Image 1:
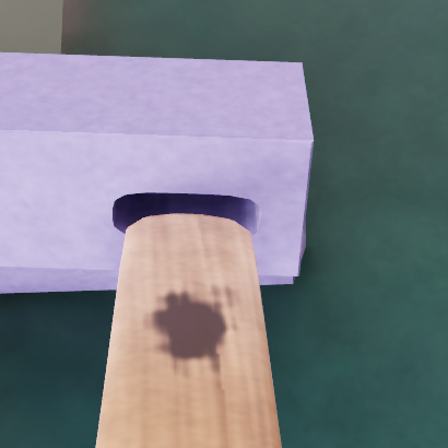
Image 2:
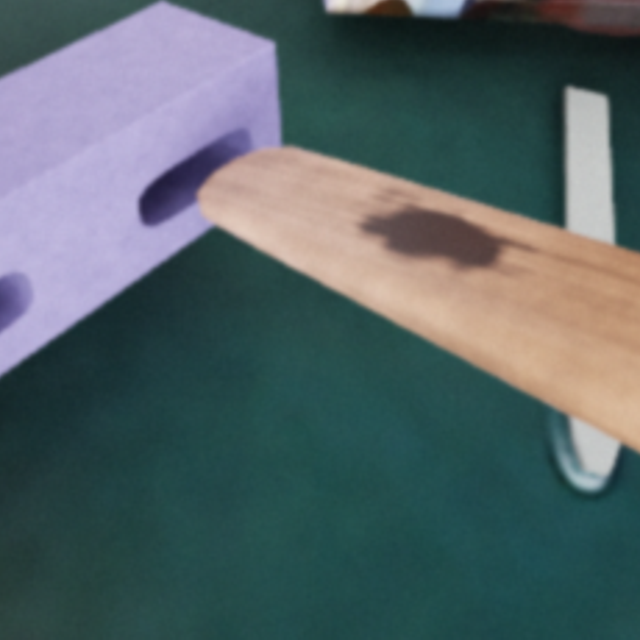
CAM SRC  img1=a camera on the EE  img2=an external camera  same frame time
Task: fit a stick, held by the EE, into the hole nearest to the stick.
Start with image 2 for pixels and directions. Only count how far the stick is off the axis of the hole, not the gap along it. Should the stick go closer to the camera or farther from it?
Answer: Farther

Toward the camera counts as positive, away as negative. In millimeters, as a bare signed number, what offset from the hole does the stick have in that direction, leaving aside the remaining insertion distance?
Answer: 3

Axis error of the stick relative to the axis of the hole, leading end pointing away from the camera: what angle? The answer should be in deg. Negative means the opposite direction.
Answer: 4

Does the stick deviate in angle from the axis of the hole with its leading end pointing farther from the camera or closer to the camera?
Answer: Farther

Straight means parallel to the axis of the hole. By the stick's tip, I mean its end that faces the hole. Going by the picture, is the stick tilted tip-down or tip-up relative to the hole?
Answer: tip-down

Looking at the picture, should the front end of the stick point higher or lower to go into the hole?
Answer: higher

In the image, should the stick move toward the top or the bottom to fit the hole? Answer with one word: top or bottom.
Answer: bottom
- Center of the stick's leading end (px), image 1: [188, 218]
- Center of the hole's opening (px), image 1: [186, 216]
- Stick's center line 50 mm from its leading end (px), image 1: [188, 378]
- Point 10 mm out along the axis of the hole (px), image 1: [186, 247]
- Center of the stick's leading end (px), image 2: [224, 170]
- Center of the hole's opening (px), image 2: [198, 176]
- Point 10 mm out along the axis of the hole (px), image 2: [238, 197]
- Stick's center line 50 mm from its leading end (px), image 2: [489, 280]
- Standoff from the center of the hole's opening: 7 mm
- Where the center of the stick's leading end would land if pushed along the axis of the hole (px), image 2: [196, 156]
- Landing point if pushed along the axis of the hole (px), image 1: [188, 197]
